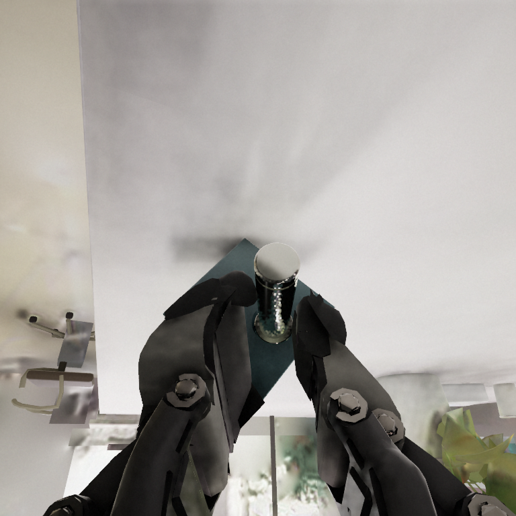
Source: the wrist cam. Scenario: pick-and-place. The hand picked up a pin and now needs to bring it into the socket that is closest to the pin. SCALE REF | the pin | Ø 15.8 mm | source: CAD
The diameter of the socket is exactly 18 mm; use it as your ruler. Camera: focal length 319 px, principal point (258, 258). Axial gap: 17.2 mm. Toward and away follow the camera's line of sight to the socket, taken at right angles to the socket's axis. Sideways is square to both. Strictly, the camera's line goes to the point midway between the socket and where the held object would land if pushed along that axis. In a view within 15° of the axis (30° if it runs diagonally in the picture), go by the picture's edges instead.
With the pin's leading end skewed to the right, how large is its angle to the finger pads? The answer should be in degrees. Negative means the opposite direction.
-2
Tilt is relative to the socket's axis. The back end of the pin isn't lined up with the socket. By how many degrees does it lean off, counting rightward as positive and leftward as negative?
-5°
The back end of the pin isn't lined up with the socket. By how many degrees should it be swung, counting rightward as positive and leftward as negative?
+5°
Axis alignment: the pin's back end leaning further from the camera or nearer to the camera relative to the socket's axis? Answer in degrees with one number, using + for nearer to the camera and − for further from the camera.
3
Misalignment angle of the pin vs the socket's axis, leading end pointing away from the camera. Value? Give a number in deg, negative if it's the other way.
3
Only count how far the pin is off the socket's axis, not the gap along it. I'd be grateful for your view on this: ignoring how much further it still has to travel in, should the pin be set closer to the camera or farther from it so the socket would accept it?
farther
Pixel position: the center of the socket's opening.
(270, 322)
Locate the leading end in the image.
(273, 326)
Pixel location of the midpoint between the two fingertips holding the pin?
(273, 311)
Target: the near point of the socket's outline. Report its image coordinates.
(264, 340)
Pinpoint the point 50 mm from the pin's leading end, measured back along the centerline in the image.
(276, 275)
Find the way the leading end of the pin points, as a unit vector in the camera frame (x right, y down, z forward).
[0.03, 0.47, 0.88]
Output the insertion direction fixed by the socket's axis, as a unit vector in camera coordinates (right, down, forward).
[-0.07, 0.49, 0.87]
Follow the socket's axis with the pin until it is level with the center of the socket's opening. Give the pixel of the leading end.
(269, 337)
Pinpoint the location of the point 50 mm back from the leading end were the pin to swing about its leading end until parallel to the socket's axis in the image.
(294, 271)
